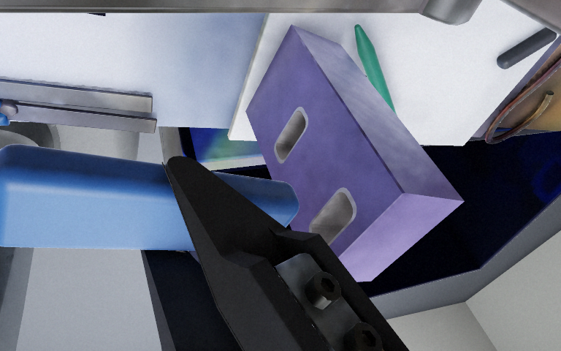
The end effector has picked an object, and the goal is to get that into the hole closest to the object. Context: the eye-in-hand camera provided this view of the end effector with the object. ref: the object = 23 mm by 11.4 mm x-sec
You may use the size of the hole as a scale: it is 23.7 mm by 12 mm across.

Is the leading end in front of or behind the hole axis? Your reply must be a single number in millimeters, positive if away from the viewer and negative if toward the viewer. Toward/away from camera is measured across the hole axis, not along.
-15
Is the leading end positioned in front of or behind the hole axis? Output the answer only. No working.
in front
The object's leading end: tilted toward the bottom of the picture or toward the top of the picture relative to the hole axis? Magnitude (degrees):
1° down
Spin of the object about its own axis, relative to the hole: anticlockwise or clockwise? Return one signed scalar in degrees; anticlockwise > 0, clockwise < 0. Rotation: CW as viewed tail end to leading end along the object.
1
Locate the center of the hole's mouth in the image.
x=330, y=220
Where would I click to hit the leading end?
x=282, y=218
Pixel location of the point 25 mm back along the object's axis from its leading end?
x=200, y=211
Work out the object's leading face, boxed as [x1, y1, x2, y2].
[264, 185, 303, 248]
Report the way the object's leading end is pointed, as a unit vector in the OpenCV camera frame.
[0.83, 0.13, 0.54]
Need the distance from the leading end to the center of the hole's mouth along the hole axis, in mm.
32
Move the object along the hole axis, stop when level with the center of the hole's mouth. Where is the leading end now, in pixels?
x=359, y=223
